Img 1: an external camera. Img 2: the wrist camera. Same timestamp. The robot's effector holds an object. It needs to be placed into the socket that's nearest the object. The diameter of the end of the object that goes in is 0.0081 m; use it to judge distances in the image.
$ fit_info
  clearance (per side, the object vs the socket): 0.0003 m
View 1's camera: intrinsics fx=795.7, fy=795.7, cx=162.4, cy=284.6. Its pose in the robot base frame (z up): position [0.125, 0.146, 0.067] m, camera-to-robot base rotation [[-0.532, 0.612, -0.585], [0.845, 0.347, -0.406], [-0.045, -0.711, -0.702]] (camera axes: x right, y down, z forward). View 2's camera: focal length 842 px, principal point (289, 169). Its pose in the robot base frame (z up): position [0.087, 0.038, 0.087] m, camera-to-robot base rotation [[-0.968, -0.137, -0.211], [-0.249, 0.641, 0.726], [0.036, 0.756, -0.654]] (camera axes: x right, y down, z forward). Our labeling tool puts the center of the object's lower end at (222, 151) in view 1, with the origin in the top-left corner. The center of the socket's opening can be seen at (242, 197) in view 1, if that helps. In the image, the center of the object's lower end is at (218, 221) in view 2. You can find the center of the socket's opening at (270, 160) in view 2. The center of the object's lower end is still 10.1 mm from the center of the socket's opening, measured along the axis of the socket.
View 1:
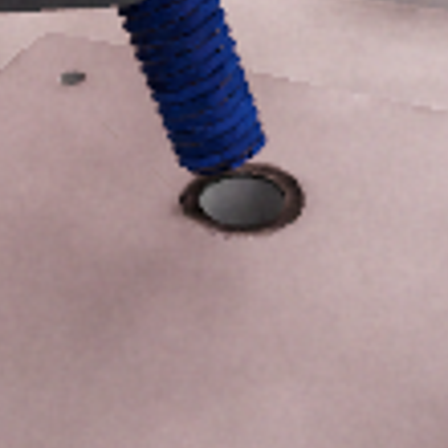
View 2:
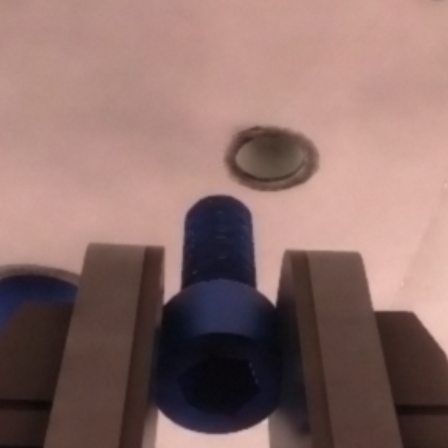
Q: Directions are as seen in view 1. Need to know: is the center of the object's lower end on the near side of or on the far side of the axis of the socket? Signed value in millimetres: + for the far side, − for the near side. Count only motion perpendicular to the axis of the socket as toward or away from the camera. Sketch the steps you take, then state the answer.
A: View 1: leading end at (222, 151), socket at (242, 197)
View 2: leading end at (218, 221), socket at (270, 160)
Let g be the gap along the axis, d the offset away from view 1's camera, and s the offset to the right in view 1
s ≈ -2.0 mm
In view 1 it looks 4.1 mm out along the axis: 0.78 g + 0.62 d + 0.01 s = 4.1
In view 2 it looks -6.4 mm across the axis (right is positive): 0.97 d + 0.23 s = -6.4
Solving: g = 10.1 mm, d = -6.1 mm
=> -6.1

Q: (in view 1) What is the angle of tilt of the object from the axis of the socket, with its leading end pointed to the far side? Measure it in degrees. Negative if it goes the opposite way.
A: -7

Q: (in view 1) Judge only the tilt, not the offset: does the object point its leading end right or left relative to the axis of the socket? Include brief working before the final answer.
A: Leading end at (222, 151)
10 mm back along its center line: (184, 48)
If it were straight, that would be at (223, 48)
The difference has a component of 39.7 px left
At about 12.32 px/mm, that's 39.7 / 12.32 = 3.2 mm
Its back end leans asin(3.2 / 10) = 19° that way, so its leading end points right
=> right
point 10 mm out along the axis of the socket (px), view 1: (245, 114)
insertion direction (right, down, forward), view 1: [0.05, 0.71, 0.70]
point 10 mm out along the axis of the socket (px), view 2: (271, 222)
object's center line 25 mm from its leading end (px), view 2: (218, 364)
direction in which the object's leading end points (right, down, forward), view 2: [-0.08, -0.48, 0.87]
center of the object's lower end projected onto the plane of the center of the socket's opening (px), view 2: (220, 158)
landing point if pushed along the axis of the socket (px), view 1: (221, 236)
